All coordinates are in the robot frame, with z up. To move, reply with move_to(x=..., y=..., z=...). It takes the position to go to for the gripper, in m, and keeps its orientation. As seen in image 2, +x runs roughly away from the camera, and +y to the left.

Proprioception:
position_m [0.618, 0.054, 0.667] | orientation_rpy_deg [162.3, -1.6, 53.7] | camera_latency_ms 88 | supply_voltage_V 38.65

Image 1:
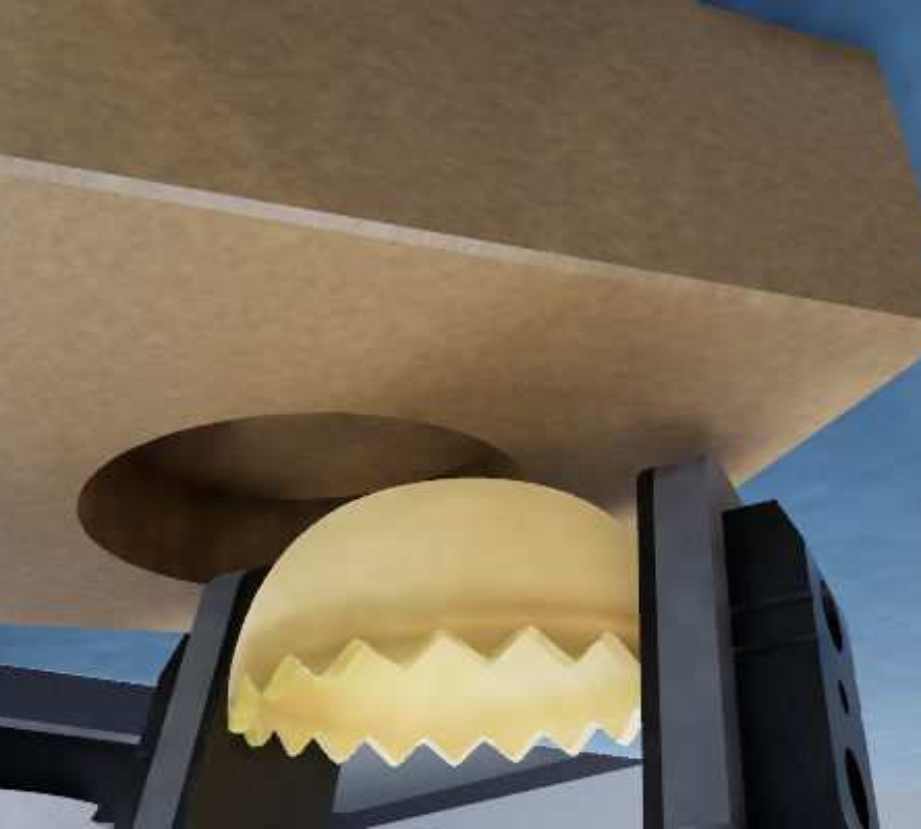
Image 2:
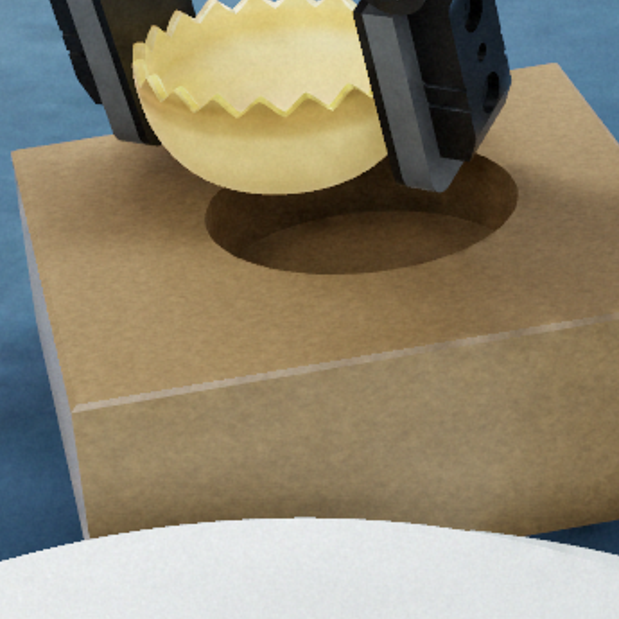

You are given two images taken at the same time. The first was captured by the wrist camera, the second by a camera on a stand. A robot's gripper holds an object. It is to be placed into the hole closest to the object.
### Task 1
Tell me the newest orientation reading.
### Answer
[162.3, -1.6, 53.7]
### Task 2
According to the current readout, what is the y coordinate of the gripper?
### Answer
0.054 m
